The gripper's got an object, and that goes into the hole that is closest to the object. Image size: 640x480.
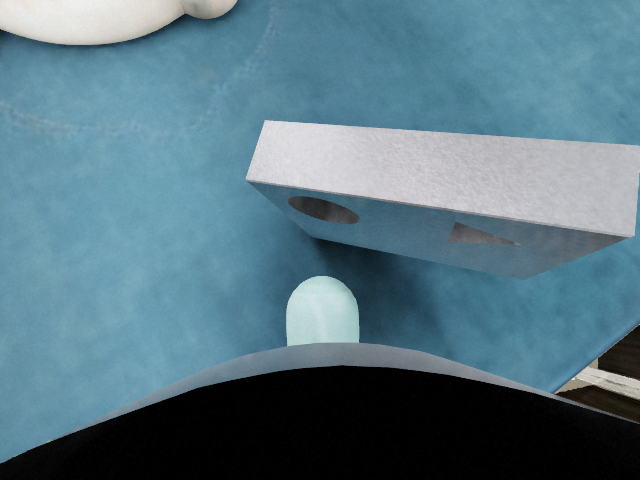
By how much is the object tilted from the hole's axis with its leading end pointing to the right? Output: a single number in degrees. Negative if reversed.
-16.4

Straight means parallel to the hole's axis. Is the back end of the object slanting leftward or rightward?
It slants rightward.

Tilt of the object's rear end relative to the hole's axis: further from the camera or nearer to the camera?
further

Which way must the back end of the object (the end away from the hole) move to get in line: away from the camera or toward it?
Toward it

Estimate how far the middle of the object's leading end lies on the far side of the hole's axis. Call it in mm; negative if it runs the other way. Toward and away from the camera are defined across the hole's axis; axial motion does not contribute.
+2.2

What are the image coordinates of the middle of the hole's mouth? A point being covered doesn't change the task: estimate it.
x=323, y=211

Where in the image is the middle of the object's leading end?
x=321, y=275

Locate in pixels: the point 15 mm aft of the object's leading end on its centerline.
x=322, y=309

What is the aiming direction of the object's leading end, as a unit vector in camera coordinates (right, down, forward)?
[-0.02, -1.00, 0.08]

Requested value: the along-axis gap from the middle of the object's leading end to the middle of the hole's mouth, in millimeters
28.7

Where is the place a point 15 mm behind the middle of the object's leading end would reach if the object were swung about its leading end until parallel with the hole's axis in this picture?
x=312, y=308

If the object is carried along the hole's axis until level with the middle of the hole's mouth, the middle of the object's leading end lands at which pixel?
x=337, y=216
